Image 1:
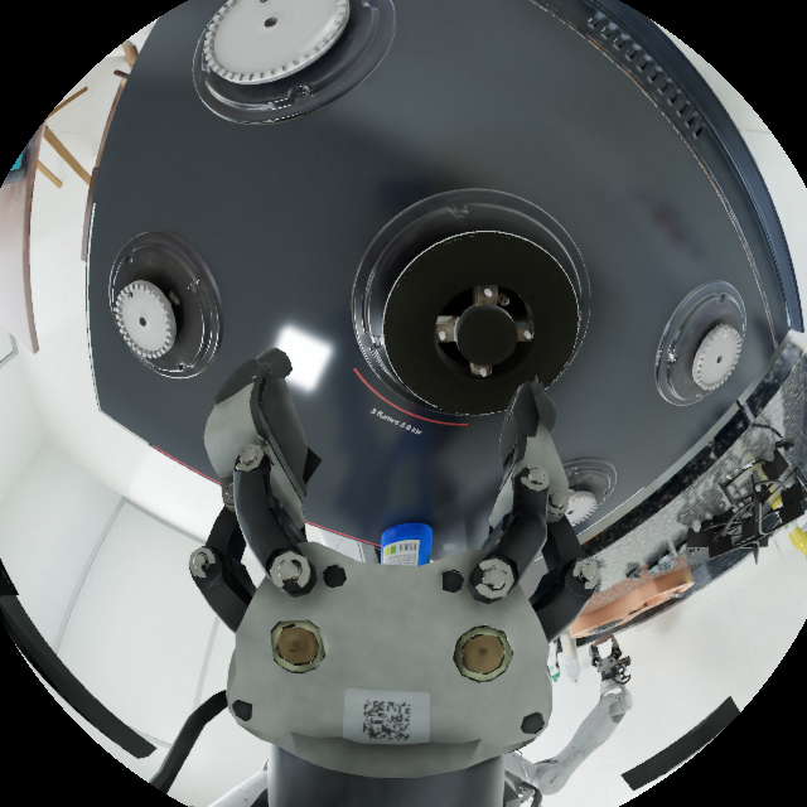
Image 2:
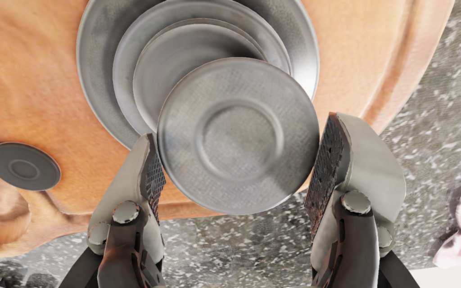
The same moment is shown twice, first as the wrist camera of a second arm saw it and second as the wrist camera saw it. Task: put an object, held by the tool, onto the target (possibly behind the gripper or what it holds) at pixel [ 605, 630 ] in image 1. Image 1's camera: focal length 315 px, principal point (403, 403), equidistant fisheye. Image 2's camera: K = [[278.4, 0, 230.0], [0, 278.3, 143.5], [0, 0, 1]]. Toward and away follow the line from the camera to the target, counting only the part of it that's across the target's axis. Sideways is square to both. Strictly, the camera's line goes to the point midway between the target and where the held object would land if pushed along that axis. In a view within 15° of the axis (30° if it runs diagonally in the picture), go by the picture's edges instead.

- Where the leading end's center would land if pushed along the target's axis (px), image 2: (233, 107)
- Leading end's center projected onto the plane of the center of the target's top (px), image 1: (600, 631)
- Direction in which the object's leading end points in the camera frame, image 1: [-0.30, -0.71, 0.64]
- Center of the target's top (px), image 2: (204, 99)
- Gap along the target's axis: 30.7 mm
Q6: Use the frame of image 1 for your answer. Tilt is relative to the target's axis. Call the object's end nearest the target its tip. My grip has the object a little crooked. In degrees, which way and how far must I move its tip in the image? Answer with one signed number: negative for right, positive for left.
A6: -11°
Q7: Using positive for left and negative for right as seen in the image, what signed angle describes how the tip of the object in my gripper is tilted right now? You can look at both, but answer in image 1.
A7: 11°
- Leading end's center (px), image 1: (602, 639)
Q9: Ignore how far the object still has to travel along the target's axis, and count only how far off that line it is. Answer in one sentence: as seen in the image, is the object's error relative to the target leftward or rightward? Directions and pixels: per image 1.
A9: Its error is leftward.
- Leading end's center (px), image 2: (237, 141)
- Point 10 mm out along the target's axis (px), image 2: (203, 108)
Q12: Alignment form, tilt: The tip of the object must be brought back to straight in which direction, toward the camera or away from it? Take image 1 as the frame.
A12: The tip must be brought back 20° away from the camera.
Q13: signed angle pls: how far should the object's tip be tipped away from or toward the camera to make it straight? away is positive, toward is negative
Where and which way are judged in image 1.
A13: +20°
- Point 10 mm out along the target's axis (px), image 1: (606, 632)
